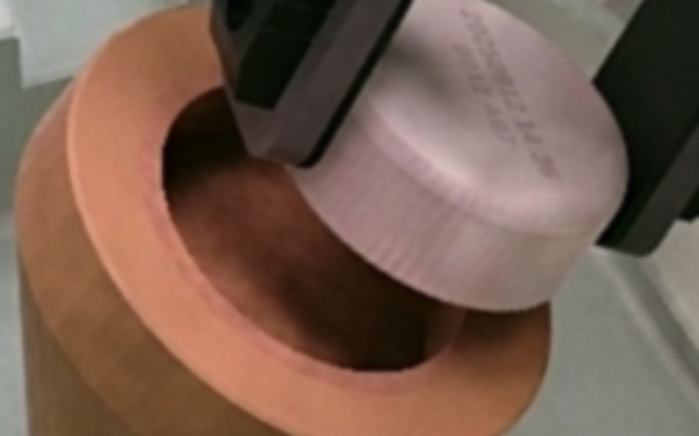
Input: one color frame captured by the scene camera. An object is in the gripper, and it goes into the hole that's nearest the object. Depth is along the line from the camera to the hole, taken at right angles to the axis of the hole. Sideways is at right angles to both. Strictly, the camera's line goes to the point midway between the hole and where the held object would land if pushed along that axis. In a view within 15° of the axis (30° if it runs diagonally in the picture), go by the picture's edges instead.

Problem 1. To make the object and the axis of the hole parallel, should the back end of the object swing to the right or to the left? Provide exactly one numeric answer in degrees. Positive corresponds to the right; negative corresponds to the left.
5
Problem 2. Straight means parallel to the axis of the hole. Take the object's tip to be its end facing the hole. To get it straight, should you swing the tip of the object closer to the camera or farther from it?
farther
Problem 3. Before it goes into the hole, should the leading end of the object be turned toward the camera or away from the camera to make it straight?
away
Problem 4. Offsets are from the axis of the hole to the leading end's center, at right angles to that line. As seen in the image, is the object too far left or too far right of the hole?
Too far right
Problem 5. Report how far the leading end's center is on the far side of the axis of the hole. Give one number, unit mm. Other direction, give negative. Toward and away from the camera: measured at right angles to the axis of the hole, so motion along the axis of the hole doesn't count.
11
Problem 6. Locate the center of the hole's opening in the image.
[317, 225]
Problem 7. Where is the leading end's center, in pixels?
[423, 187]
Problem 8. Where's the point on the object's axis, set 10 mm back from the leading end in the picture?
[463, 129]
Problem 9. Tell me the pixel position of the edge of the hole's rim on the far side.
[391, 142]
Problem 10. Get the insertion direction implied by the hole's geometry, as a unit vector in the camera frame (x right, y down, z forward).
[-0.52, 0.58, 0.62]
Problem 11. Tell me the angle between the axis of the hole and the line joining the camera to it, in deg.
50
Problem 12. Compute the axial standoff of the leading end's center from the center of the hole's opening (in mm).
6
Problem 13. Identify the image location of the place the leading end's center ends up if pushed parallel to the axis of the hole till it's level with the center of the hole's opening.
[397, 216]
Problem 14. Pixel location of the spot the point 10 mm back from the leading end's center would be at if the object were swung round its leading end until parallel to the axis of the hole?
[466, 138]
